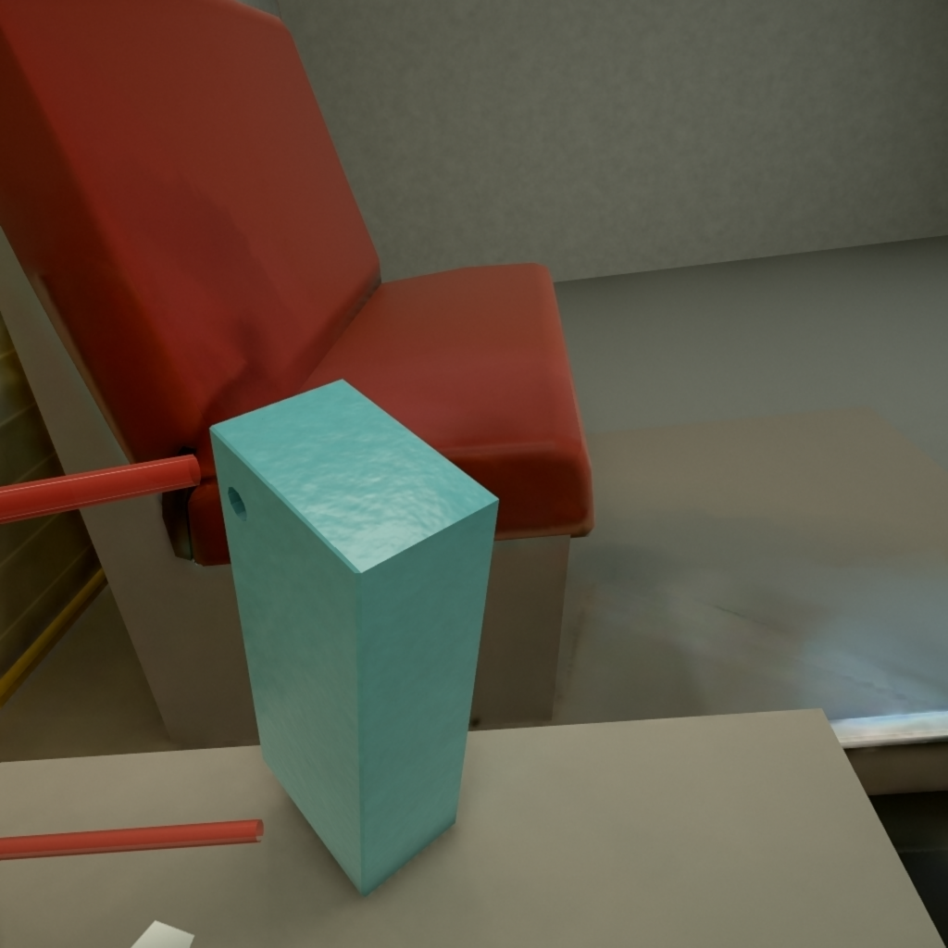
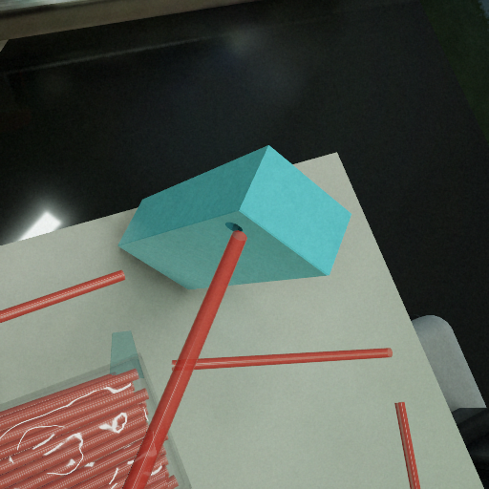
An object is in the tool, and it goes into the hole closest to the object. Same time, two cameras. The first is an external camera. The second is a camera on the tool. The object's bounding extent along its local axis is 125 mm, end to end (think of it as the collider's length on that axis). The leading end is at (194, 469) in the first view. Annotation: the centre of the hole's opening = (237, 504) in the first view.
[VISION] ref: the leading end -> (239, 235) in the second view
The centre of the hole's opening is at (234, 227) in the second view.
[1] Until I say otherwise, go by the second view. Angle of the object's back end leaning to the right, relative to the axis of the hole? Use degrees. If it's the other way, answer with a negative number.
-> 1.0
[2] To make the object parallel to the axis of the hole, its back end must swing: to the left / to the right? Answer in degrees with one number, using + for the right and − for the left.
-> -1.0
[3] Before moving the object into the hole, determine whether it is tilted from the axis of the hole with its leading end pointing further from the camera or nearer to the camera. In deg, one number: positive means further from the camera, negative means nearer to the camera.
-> 11.2
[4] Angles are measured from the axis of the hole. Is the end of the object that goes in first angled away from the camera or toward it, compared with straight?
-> away
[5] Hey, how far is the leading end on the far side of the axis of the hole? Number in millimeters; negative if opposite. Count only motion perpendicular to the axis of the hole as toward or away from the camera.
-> -9.4
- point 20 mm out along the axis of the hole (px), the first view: (127, 551)
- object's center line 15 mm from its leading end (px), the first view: (100, 487)
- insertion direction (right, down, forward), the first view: [0.74, -0.37, 0.56]
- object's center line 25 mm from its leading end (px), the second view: (214, 296)
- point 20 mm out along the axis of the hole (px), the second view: (212, 275)
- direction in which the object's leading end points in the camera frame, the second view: [0.32, -0.77, 0.55]
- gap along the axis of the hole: 6.0 mm
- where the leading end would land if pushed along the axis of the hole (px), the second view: (246, 221)
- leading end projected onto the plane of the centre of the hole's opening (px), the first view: (226, 457)
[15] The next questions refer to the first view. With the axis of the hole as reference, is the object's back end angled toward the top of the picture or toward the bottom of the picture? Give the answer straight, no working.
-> up
